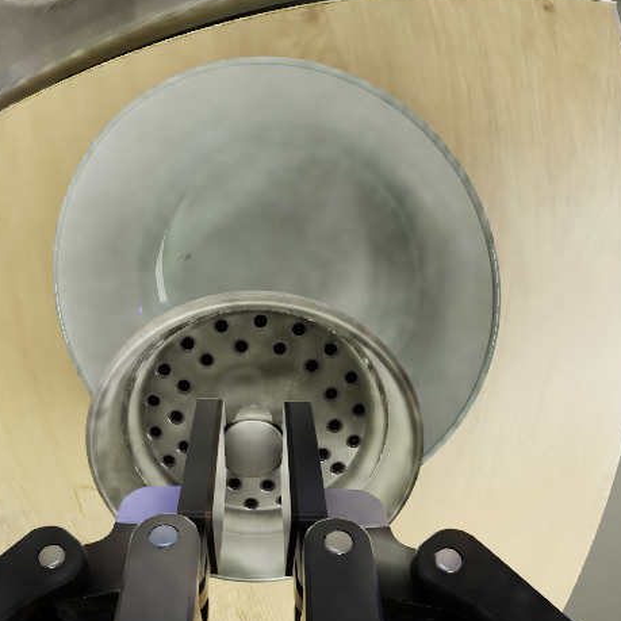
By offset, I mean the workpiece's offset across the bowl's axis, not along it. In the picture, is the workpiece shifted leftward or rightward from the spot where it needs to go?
It's shifted rightward.
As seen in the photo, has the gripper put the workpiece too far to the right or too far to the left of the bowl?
It has put it too far to the right.
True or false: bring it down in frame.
False
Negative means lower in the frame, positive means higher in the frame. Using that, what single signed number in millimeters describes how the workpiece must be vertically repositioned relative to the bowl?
+20 mm
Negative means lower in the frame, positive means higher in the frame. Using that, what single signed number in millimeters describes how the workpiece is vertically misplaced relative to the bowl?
-20 mm
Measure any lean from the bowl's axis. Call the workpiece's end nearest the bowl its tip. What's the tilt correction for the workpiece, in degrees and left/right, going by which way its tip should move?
16° right
